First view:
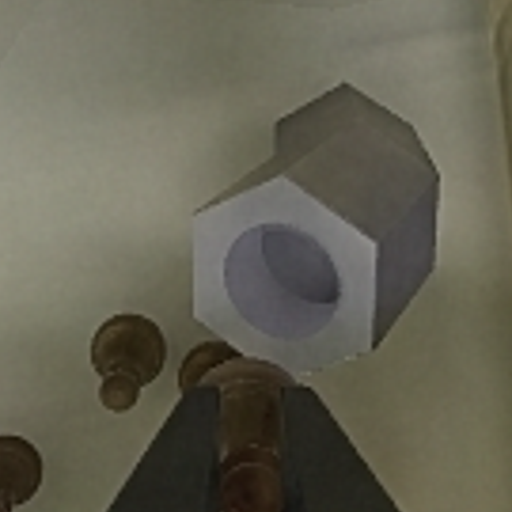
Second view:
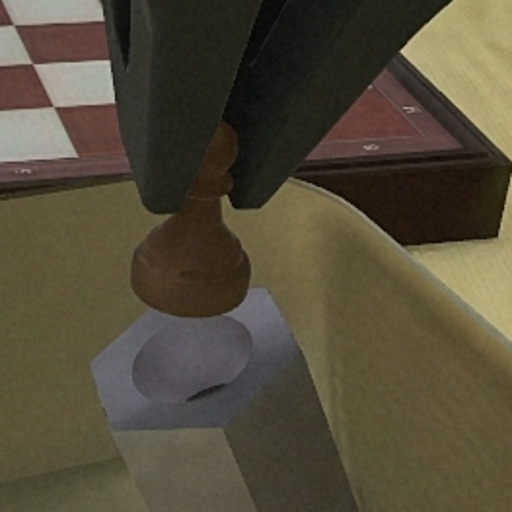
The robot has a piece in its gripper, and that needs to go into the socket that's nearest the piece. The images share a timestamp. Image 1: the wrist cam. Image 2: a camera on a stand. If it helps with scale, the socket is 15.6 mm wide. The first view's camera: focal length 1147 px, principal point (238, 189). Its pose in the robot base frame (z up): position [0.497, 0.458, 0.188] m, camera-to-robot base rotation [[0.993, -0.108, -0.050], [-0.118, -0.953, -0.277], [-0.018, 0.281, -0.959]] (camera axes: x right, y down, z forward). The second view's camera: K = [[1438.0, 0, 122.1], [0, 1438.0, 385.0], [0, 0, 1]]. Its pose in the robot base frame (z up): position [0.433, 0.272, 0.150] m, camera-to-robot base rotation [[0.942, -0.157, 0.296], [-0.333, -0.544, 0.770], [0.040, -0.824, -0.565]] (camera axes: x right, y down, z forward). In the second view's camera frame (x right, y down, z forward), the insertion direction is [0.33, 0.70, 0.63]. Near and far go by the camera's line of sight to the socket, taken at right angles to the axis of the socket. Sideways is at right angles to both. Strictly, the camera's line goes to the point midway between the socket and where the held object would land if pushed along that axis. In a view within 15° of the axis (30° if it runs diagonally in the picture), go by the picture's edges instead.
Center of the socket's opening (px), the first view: (280, 282)
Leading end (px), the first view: (248, 407)
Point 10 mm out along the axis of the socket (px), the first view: (248, 313)
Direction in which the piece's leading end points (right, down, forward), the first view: [0.01, -0.33, 0.94]
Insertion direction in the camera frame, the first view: [0.40, -0.29, 0.87]
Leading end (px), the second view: (188, 286)
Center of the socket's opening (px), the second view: (191, 357)
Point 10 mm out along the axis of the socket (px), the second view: (165, 296)
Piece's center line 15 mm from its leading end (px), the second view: (201, 166)
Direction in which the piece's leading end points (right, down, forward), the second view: [-0.06, 0.80, 0.60]
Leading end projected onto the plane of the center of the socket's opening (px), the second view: (231, 390)
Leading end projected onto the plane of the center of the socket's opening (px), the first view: (300, 348)
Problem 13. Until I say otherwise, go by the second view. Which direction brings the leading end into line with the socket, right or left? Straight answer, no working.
Left
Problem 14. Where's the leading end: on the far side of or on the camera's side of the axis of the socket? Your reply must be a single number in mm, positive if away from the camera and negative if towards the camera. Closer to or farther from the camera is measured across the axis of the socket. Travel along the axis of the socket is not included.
-8.5
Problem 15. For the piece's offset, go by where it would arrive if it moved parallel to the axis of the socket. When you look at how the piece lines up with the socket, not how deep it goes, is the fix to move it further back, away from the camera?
Yes
